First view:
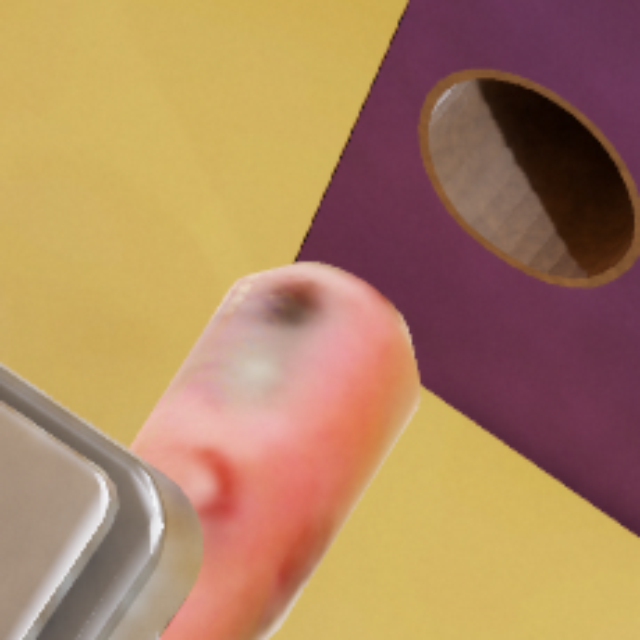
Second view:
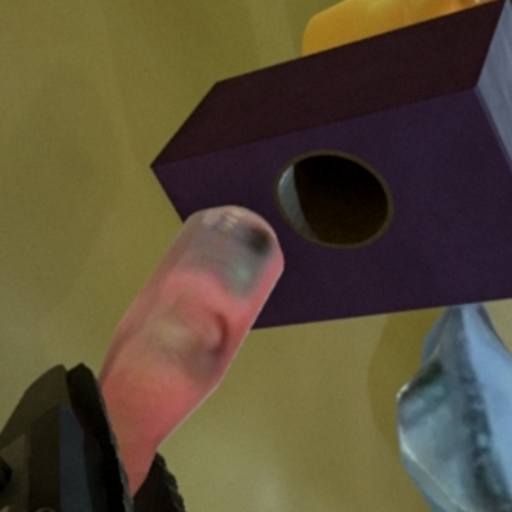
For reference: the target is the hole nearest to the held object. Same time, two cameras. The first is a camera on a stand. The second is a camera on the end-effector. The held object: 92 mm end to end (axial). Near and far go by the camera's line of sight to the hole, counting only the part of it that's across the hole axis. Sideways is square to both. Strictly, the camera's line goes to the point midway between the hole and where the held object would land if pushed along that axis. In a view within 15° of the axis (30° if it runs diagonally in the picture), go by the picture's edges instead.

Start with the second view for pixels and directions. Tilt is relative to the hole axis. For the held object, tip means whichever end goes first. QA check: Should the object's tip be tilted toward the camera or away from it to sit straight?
The tip should be tilted 9.0° away from the camera.

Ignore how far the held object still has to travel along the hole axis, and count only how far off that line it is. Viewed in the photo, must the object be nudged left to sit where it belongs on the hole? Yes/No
No

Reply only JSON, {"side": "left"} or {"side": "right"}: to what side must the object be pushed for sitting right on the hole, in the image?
{"side": "right"}
